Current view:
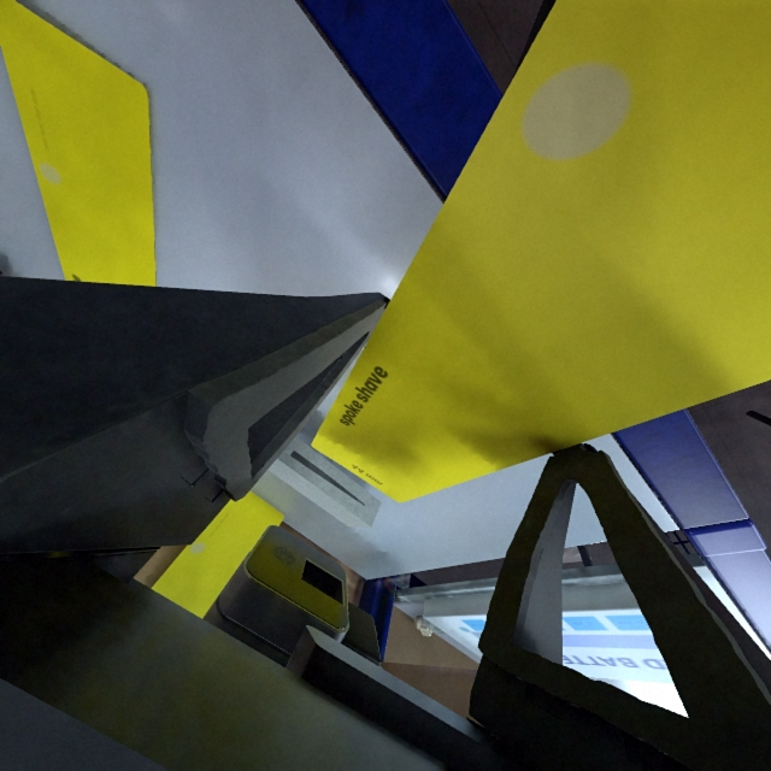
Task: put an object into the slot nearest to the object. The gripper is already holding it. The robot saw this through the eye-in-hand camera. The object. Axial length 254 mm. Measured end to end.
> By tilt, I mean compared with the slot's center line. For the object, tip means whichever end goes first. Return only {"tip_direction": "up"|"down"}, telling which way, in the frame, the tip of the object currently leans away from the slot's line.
{"tip_direction": "down"}

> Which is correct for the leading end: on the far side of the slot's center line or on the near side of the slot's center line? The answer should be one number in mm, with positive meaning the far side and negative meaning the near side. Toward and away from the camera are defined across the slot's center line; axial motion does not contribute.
-1.4

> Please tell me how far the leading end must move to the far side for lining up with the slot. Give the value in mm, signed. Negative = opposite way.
1.4

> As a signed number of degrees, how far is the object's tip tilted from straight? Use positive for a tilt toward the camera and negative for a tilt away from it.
-11°
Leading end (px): [355, 474]
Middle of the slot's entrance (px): [330, 479]
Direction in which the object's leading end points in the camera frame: [-0.40, 0.49, 0.77]
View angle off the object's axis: 22°
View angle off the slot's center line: 26°
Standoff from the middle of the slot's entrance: 42.2 mm
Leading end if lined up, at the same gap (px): [357, 473]
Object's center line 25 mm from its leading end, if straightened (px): [376, 470]
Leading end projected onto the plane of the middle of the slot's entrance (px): [329, 480]
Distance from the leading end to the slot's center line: 1.5 mm
